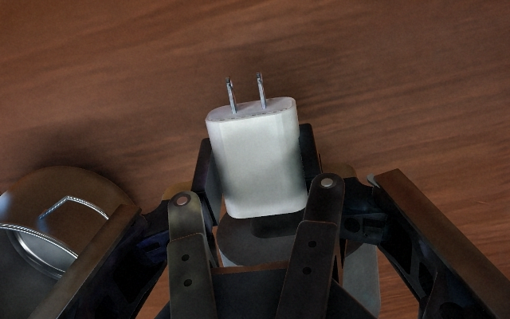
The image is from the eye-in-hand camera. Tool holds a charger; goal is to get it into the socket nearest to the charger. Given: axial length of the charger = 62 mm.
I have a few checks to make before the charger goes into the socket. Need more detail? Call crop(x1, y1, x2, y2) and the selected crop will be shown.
crop(110, 10, 400, 300)
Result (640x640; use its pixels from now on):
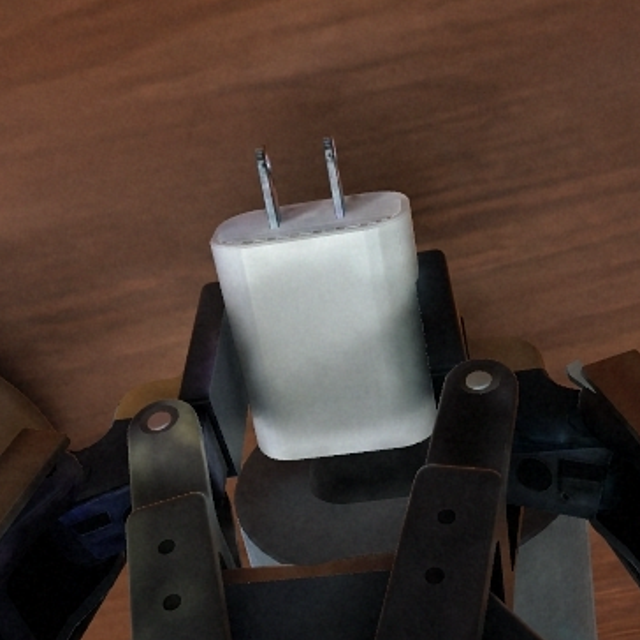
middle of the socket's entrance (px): [402, 459]
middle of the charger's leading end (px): [349, 425]
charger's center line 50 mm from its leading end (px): [306, 201]
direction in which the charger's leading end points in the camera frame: [0.18, 0.90, 0.40]
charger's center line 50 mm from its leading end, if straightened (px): [302, 204]
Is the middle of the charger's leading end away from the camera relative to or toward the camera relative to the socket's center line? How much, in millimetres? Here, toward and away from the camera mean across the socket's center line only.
toward, 1 mm
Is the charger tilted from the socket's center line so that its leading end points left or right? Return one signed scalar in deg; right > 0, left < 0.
-1
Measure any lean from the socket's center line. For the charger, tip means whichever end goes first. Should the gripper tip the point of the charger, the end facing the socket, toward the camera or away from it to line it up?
Away from it
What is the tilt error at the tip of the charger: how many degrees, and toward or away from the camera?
2° toward the camera
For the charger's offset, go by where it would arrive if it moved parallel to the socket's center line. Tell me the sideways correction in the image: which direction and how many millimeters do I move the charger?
Right, 10 mm
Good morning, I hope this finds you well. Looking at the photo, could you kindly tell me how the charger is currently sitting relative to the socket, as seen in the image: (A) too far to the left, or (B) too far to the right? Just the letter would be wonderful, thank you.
A
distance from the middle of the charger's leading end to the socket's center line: 10 mm
